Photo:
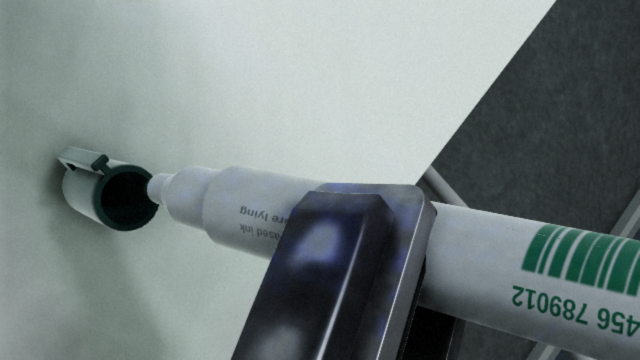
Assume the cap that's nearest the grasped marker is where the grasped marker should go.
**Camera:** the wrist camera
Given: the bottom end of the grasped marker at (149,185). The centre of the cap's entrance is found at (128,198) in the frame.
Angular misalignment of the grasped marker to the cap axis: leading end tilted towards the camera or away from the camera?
towards
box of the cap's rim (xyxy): [100, 171, 154, 225]
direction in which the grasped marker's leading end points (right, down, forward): [-0.76, -0.14, 0.63]
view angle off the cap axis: 19 deg
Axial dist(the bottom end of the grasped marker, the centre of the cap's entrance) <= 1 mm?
no
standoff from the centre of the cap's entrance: 13.2 mm
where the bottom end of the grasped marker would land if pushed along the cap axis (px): (131,180)
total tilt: 16 deg
